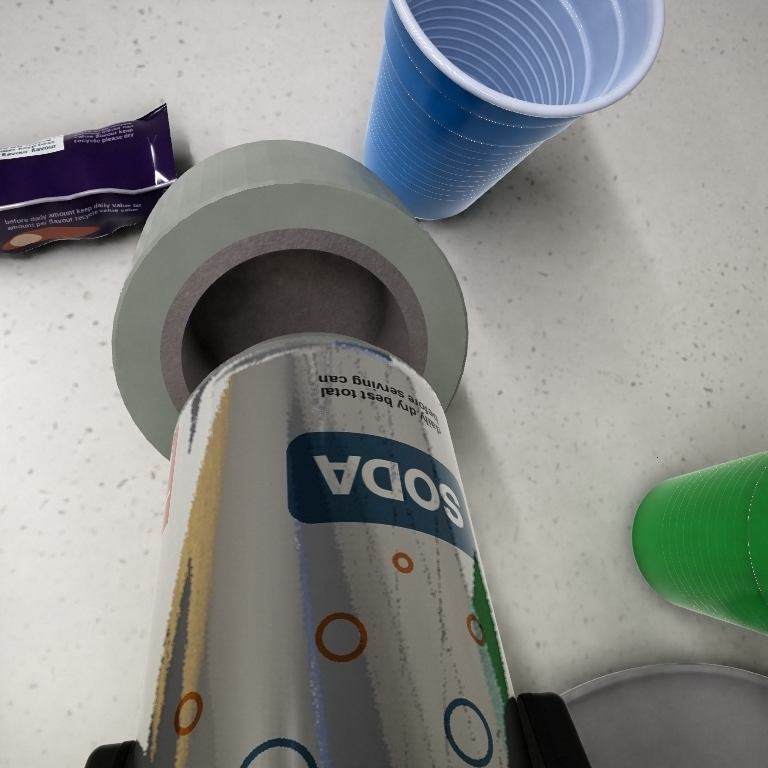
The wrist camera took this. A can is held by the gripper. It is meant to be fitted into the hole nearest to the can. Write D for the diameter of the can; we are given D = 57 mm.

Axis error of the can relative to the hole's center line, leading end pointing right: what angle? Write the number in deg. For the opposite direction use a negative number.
6
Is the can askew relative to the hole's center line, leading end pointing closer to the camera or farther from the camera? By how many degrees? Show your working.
If it were straight, the can would be seen about 31° from end-on
It's seen about 46° from end-on
Its rear end leans 46 - 31 = 15° farther from the camera, so its leading end points closer to the camera
So: 15° closer
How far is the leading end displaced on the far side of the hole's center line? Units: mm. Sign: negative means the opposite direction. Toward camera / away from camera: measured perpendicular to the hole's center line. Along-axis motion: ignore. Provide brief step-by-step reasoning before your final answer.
Leading end at (311, 409), hole at (298, 358)
Gap along the axis ≈ 32.9 mm
Pushed straight in, it lands at (298, 346)
Its miss has a component of 12.4 px closer to the camera
Scale that way ≈ 3.42 px/mm
Offset = 12.4 / 3.42 = 3.6 mm
So: -3.6
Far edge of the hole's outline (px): (317, 450)
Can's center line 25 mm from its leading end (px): (316, 501)
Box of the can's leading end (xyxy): [202, 328, 415, 476]
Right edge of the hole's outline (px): (408, 337)
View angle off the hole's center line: 27°
